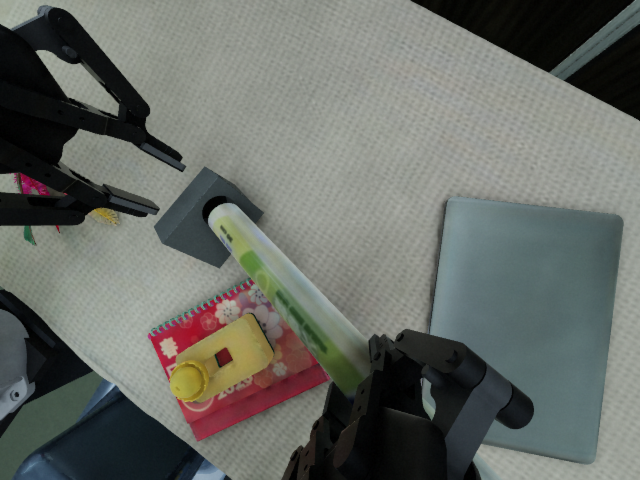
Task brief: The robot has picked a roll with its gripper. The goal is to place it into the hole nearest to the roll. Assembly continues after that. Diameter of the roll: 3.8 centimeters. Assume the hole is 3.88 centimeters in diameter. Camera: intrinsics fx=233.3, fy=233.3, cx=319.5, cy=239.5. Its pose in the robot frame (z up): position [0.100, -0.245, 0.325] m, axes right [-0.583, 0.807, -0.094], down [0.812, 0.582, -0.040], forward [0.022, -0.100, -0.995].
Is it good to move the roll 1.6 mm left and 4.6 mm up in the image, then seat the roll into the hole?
No. Tilt the roll's tail end 3 deg left and 13 deg up in the image, pivoting on its leading end. Then make that move, and push it straight in.

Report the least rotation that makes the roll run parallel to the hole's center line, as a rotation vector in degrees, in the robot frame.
[12, -3, 6]

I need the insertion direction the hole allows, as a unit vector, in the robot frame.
[0.05, -0.83, -0.55]

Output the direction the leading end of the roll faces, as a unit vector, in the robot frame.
[-0.08, -0.93, -0.37]
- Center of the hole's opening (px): (220, 212)
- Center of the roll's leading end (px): (224, 216)
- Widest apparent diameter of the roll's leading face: 34 px
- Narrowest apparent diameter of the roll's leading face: 25 px
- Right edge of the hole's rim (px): (236, 207)
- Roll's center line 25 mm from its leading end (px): (235, 229)
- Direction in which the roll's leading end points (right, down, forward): [-0.67, -0.59, 0.46]
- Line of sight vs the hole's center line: 29 deg
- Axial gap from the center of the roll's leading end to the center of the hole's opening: 4.3 mm
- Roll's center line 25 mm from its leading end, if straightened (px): (233, 225)
